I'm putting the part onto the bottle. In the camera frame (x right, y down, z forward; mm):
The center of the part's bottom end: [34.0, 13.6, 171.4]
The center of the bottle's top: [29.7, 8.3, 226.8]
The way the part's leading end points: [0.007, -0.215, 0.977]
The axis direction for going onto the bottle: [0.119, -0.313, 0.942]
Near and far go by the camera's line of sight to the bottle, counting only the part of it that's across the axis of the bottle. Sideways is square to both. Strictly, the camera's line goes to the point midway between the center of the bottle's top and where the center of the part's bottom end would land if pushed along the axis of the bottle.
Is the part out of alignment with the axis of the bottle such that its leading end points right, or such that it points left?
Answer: Left
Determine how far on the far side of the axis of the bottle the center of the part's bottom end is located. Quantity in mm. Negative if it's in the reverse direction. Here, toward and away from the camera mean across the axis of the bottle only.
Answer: -11
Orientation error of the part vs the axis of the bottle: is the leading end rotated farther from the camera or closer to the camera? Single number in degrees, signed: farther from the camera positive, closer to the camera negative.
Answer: 5
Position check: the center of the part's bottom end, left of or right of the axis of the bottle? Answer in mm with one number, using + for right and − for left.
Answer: 12
